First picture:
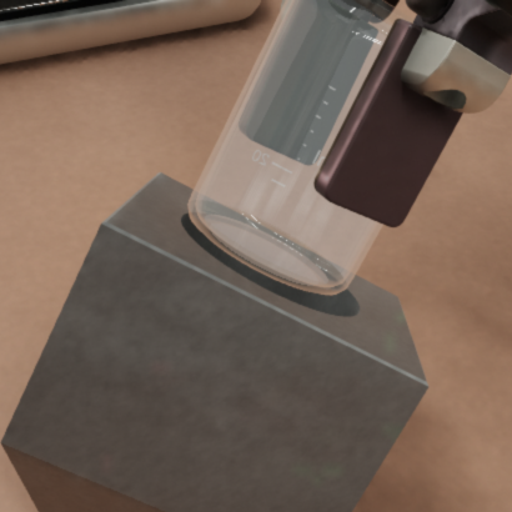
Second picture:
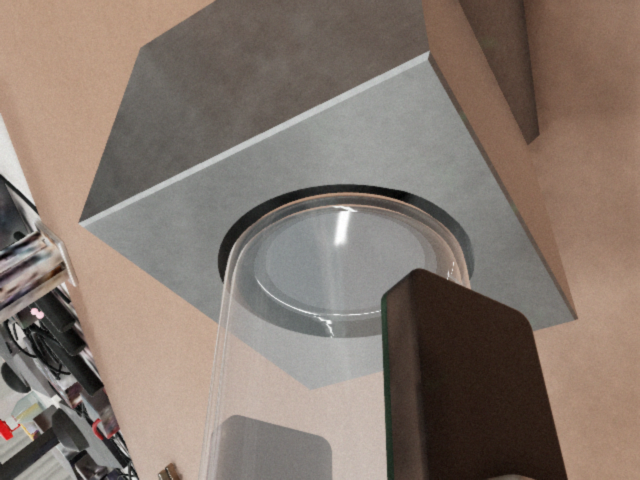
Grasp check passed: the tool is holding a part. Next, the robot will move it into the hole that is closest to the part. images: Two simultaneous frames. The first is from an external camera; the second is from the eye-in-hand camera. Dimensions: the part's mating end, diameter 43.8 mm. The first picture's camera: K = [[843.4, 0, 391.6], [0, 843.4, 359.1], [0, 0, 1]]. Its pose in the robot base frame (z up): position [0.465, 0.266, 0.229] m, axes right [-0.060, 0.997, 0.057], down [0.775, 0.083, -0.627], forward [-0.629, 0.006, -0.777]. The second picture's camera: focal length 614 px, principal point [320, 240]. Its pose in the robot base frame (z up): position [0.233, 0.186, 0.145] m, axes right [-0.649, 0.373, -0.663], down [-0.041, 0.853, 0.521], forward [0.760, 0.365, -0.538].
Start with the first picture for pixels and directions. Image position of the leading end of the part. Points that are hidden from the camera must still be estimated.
[264, 255]
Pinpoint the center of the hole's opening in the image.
[273, 263]
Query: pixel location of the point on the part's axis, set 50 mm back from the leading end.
[362, 68]
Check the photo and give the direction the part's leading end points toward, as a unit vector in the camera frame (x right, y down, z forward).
[-0.50, 0.83, 0.25]
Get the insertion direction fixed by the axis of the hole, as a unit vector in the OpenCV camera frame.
[-0.49, 0.83, 0.27]
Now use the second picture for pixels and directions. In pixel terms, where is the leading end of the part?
[344, 263]
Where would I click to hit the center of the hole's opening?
[345, 272]
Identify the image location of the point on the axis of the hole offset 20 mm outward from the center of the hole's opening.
[346, 367]
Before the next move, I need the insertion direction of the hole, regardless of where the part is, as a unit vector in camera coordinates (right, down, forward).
[0.02, -0.77, 0.63]
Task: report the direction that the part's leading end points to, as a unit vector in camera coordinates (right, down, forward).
[0.00, -0.77, 0.64]
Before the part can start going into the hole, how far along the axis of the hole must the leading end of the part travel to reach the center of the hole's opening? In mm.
0.3 mm
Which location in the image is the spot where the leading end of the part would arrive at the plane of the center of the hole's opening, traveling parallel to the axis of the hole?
[344, 262]
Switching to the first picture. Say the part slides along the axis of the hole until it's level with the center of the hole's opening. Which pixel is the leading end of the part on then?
[263, 256]
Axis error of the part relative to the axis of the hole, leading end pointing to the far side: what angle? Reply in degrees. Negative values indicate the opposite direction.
-1
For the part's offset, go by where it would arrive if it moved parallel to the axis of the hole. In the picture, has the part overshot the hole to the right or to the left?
It has overshot to the left.
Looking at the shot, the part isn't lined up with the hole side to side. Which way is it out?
Left
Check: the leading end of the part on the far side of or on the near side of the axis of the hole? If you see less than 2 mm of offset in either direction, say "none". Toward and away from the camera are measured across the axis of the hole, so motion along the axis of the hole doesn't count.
none
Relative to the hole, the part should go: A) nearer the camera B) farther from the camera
A
